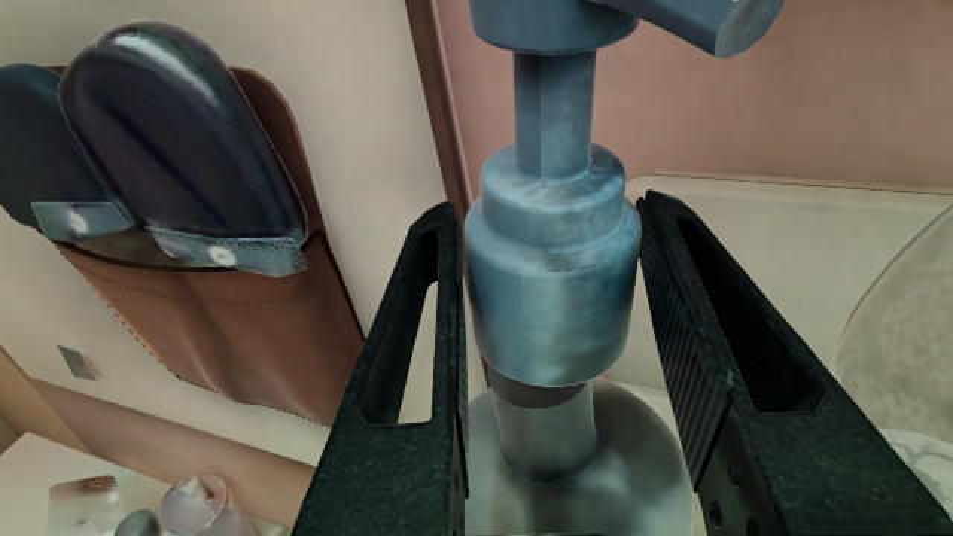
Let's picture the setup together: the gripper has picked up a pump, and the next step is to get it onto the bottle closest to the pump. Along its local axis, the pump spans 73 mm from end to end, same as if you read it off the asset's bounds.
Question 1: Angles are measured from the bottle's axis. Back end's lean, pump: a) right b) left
a

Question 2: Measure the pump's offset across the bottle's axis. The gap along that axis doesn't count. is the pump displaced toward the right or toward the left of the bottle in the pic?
toward the right

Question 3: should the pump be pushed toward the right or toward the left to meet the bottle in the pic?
toward the left

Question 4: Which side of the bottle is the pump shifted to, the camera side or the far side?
The camera side, 12.0 mm.

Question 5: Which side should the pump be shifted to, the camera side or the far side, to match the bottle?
The far side, 12.0 mm.

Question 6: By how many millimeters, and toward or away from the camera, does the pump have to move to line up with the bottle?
12.0 mm away from the camera.
